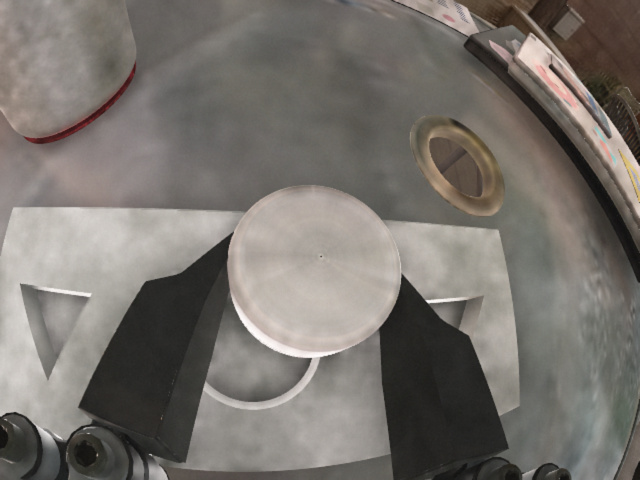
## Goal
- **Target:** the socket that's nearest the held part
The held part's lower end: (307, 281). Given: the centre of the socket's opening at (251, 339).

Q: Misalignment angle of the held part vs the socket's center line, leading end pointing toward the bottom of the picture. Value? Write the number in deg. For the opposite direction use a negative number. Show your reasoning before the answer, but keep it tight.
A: Leading end at (307, 281)
10 mm back along its center line: (313, 269)
If it were straight, that would be at (314, 273)
The difference has a component of 3.7 px toward the top of the picture
At about 3.9 px/mm, that's 3.7 / 3.9 = 0.9 mm
Its tail end leans asin(0.9 / 10) = 5° that way, so its leading end points toward the bottom of the picture
Final answer: 5
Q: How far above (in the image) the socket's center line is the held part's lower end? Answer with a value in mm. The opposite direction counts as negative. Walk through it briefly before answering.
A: Leading end at (307, 281), socket at (251, 339)
Gap along the axis ≈ 10.5 mm
Pushed straight in, it lands at (300, 287)
Its miss has a component of 54.4 px toward the top of the picture
Scale that way ≈ 3.22 px/mm
Offset = 54.4 / 3.22 = 16.9 mm
Final answer: 16.9
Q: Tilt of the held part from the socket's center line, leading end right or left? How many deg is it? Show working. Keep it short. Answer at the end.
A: Leading end at (307, 281)
10 mm back along its center line: (313, 269)
If it were straight, that would be at (314, 273)
The difference has a component of 0.8 px left
At about 3.94 px/mm, that's 0.8 / 3.94 = 0.2 mm
Its tail end leans asin(0.2 / 10) = 1° that way, so its leading end points right
Final answer: right, 1°
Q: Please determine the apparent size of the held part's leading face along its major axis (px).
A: 149 px
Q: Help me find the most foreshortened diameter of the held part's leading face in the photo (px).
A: 139 px
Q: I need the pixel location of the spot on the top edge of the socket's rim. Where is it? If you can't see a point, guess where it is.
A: (254, 269)
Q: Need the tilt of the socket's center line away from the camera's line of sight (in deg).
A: 0°
